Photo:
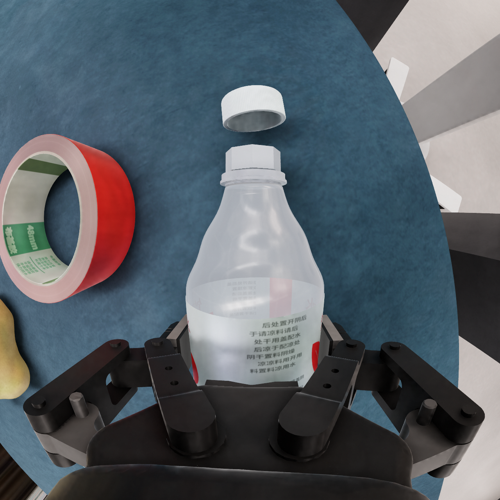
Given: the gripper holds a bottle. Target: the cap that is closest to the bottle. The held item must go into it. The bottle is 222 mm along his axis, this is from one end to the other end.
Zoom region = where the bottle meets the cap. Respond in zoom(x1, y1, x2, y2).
zoom(90, 20, 400, 330)
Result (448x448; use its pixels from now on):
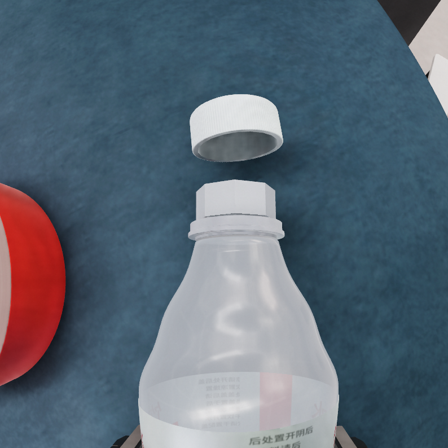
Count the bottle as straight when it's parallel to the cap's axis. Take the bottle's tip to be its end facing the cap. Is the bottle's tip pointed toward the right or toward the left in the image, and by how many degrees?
Toward the right, 6°
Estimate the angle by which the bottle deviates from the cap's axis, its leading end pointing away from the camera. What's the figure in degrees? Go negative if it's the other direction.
+1
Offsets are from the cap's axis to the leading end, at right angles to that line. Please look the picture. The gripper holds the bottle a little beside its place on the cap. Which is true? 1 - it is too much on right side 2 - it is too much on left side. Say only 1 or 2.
2
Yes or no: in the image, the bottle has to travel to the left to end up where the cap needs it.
No
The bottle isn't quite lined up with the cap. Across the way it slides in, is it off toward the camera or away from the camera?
toward
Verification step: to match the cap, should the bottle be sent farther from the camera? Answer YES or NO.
YES
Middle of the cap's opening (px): [237, 147]
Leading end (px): [235, 190]
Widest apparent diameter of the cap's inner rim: 80 px
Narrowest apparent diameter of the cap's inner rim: 27 px
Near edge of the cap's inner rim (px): [236, 132]
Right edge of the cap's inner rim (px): [277, 143]
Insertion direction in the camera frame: [-0.12, -0.99, -0.13]
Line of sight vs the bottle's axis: 75°
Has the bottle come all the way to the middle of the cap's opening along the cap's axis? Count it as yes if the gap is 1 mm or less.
No
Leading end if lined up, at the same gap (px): [243, 190]
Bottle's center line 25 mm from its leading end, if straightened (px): [244, 263]
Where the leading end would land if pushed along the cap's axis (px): [229, 146]
